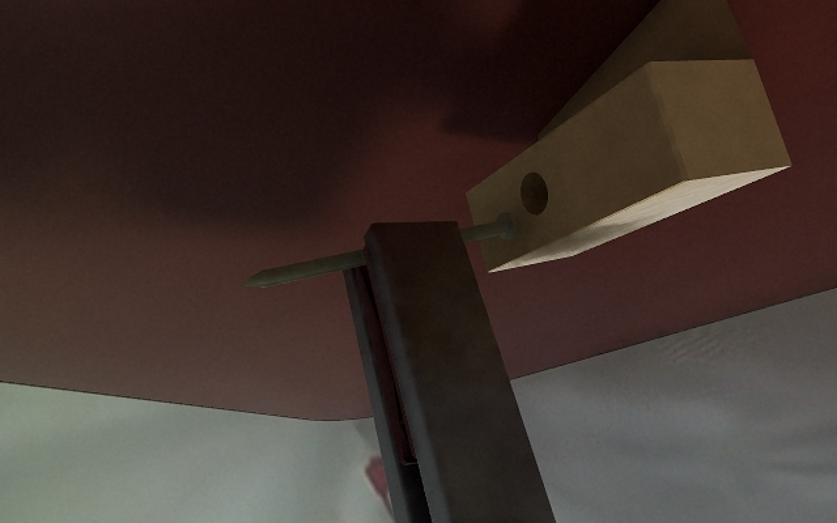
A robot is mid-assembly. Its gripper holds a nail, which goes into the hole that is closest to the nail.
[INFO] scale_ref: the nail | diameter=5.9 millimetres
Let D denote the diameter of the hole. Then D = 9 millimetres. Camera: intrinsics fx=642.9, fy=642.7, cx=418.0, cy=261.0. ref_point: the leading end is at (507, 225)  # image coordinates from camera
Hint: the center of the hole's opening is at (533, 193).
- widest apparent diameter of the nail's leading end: 27 px
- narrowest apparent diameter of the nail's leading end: 17 px
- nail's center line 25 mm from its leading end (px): (410, 246)
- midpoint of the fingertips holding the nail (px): (398, 247)
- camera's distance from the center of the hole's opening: 13.8 cm
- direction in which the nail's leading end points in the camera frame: [0.83, -0.19, 0.51]
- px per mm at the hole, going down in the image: 4.8
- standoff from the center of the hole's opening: 4 mm
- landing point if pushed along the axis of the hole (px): (521, 223)

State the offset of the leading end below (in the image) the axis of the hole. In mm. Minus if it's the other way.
+6

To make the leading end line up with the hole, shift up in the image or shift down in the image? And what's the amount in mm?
6 mm up

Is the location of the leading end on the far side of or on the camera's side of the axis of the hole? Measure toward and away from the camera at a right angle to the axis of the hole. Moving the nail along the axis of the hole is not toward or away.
far side

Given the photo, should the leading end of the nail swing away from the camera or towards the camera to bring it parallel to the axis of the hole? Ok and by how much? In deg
4° towards

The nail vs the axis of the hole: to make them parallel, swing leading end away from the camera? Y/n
no

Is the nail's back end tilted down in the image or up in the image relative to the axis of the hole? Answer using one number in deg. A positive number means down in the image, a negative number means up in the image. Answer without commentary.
+2
